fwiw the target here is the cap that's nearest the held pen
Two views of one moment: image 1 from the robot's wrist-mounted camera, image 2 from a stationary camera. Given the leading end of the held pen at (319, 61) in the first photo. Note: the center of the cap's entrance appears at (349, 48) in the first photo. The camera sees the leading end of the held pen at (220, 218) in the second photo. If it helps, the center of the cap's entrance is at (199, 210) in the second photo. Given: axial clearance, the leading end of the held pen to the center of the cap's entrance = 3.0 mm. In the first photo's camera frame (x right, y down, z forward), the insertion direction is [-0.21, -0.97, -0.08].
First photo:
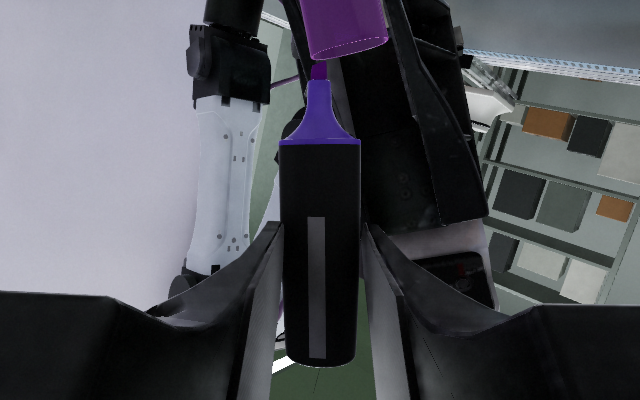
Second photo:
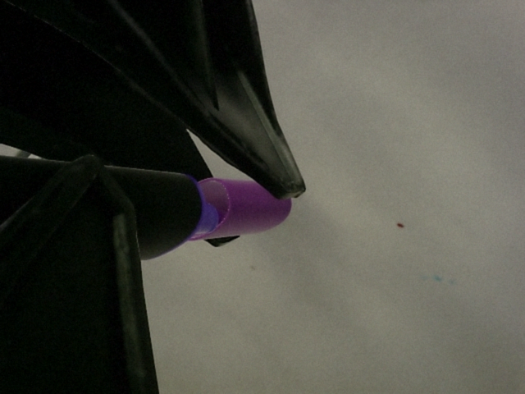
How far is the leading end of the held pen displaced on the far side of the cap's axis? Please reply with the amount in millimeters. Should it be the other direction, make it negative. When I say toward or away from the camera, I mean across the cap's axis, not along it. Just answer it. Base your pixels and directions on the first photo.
-6.2

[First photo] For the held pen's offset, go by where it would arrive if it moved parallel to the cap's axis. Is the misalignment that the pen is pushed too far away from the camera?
No

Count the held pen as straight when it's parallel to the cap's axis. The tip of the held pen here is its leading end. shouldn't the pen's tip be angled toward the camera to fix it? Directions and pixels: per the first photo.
yes

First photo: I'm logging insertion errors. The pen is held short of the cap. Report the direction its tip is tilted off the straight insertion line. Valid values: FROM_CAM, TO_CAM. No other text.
FROM_CAM

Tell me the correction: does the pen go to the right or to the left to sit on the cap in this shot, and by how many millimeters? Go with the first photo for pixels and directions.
To the right, 10.7 millimeters
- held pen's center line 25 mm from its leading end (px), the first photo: (319, 137)
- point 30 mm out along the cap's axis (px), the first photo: (367, 135)
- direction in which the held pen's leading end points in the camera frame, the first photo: [-0.01, -1.00, -0.07]
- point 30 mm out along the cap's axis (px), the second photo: (111, 212)
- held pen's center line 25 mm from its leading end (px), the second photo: (161, 218)
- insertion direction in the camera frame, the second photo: [0.65, 0.00, 0.76]
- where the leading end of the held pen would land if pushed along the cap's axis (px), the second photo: (228, 218)
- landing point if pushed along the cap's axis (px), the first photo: (317, 52)

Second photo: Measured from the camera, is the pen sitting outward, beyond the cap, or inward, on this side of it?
Inward

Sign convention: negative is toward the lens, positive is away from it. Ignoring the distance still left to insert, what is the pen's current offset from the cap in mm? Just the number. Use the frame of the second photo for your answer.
-12.0
